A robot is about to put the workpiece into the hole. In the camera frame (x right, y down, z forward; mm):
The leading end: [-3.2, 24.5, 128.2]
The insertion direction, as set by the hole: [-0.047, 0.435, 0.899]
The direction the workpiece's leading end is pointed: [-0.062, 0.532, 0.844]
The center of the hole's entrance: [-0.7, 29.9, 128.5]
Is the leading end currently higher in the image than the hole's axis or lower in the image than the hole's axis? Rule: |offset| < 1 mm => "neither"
higher
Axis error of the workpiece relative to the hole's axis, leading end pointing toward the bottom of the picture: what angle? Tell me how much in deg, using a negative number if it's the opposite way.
+6
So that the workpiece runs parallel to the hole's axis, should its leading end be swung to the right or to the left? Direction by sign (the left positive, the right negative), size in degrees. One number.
-1
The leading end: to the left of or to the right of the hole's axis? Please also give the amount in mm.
2.7 mm left
